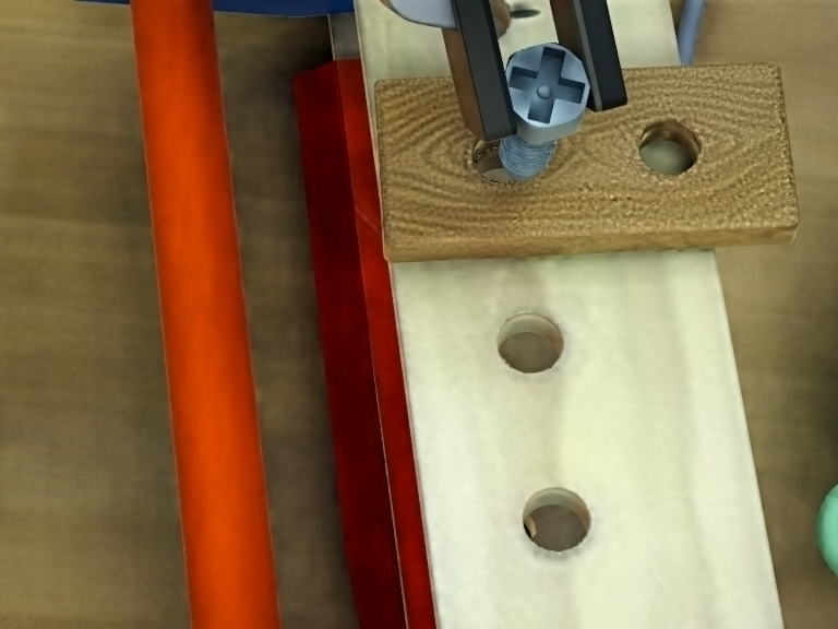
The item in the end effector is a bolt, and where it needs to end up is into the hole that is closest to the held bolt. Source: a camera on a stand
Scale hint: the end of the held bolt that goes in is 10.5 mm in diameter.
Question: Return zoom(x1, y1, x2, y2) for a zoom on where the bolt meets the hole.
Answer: zoom(430, 40, 650, 260)
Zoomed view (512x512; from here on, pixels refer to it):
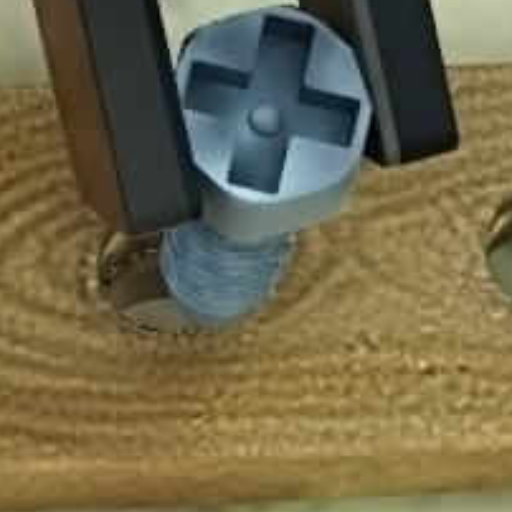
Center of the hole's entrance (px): (167, 264)
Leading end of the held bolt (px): (213, 286)
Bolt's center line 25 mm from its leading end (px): (239, 203)
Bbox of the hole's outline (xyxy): [96, 200, 238, 327]
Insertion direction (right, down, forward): [-0.02, 0.41, 0.91]
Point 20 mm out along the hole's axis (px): (178, 162)
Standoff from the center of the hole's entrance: 4.6 mm
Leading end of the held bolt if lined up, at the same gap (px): (170, 241)
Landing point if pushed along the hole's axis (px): (210, 309)
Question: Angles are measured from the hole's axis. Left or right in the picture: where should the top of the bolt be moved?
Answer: Left
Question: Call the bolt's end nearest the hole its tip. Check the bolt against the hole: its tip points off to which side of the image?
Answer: Left
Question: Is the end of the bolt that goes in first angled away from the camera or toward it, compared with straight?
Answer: away
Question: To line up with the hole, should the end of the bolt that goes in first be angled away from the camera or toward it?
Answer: toward
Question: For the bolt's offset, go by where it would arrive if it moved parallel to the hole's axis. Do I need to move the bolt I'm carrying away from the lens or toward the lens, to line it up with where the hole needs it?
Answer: I need to move it away from the lens.
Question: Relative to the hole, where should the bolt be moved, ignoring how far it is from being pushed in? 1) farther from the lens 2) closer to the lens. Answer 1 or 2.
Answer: 1
